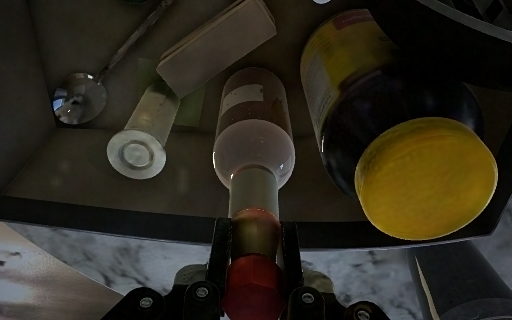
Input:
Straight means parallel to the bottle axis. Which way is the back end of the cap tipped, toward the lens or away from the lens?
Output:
Toward the lens
